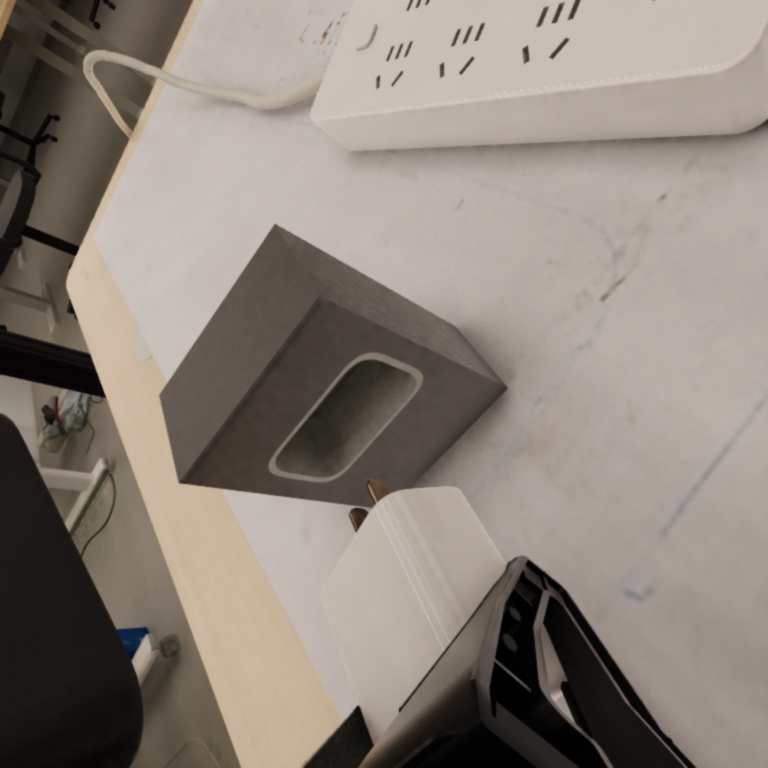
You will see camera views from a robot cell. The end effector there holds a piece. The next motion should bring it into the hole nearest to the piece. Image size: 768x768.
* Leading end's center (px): (364, 494)
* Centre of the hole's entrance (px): (346, 423)
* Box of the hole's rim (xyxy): [275, 359, 416, 477]
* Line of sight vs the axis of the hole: 53°
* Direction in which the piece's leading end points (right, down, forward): [-0.39, -0.65, 0.65]
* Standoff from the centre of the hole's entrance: 26 mm
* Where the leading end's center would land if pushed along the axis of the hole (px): (332, 430)
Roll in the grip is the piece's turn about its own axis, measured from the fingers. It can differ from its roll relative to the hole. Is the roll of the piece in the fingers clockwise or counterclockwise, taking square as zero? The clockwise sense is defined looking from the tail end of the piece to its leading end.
Counterclockwise
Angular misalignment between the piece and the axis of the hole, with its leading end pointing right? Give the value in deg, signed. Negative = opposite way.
1
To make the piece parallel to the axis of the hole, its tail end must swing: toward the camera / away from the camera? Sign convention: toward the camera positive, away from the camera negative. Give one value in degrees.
-1
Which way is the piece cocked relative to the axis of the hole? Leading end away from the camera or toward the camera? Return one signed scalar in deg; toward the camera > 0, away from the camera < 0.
-1
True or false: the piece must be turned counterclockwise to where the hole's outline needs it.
False
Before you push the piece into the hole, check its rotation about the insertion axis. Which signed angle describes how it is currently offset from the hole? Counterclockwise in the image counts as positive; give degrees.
+16°
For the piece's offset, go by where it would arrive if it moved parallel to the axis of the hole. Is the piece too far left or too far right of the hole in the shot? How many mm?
Left, 5 mm
